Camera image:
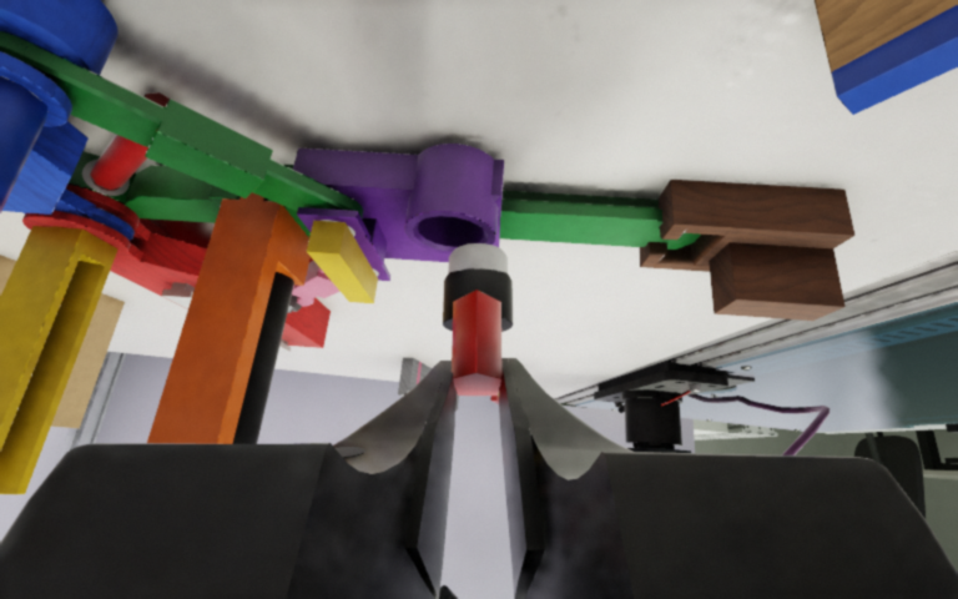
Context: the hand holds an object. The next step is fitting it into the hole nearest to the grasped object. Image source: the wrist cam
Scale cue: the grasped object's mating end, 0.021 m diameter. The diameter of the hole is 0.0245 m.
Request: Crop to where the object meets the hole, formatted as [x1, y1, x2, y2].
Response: [320, 150, 630, 460]
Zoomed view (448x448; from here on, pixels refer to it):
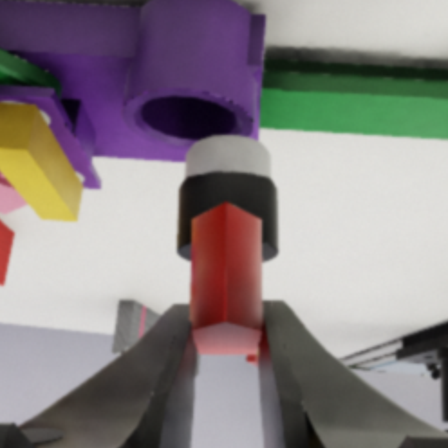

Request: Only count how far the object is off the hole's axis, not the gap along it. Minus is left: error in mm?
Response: 10.8 mm

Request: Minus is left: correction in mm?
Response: -10.8 mm

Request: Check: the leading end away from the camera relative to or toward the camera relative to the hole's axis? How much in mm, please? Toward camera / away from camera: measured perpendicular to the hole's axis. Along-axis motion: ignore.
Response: Toward, 4.6 mm

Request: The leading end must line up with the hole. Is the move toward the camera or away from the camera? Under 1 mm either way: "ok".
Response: Away

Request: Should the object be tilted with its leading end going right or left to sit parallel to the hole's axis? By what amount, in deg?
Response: Right, 4°
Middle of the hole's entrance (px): (188, 123)
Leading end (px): (228, 151)
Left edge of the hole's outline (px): (135, 118)
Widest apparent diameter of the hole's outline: 104 px
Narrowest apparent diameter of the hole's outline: 47 px
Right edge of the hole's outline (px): (240, 129)
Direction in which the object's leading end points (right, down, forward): [0.01, -0.95, 0.33]
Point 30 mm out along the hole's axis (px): (175, 234)
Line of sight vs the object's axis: 65°
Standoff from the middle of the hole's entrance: 8.7 mm
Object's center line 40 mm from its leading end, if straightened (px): (214, 311)
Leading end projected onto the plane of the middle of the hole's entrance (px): (231, 119)
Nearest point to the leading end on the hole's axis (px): (184, 154)
